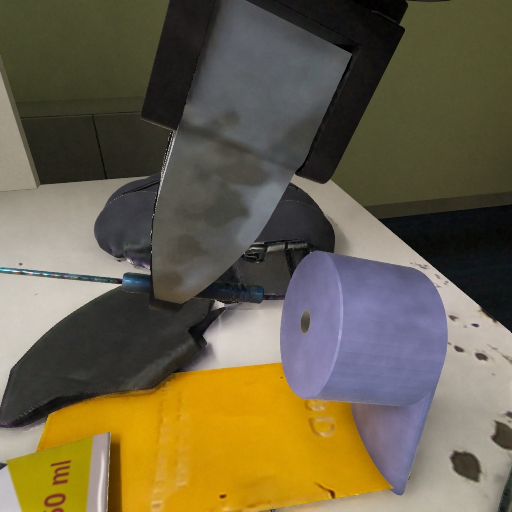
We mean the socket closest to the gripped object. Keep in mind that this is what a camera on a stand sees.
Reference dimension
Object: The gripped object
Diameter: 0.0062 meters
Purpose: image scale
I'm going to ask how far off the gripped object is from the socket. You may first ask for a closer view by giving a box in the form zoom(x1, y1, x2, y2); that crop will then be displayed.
zoom(190, 230, 320, 360)
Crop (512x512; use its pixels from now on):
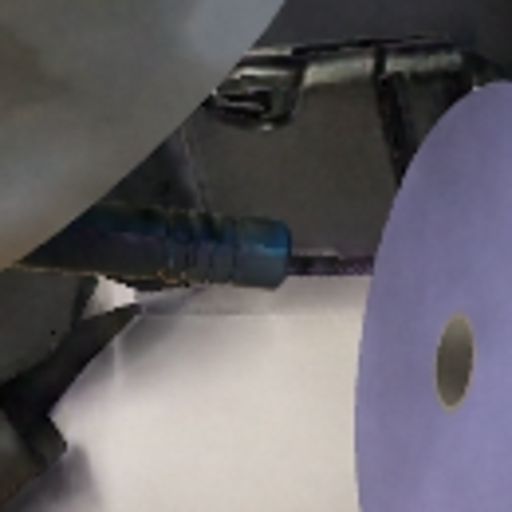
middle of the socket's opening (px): (453,361)
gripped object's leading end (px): (282,255)
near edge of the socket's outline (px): (471,365)
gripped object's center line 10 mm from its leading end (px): (169,244)
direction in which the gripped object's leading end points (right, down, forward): [0.96, 0.12, 0.25]
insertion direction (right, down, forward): [0.95, 0.16, 0.26]
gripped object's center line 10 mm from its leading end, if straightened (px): (170,239)
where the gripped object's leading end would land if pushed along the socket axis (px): (447,278)
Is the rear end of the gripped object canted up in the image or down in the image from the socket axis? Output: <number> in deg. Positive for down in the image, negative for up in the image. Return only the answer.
3
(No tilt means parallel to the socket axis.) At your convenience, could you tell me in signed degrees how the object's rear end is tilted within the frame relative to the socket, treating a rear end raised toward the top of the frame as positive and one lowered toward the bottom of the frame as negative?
-3°
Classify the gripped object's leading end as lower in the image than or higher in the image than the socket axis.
higher
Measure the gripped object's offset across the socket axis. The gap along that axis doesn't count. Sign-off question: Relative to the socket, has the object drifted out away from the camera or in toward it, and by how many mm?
Out away from the camera, 3.6 mm
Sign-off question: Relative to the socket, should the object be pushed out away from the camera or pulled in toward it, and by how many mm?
In toward the camera, 3.6 mm
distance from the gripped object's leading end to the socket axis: 7.9 mm
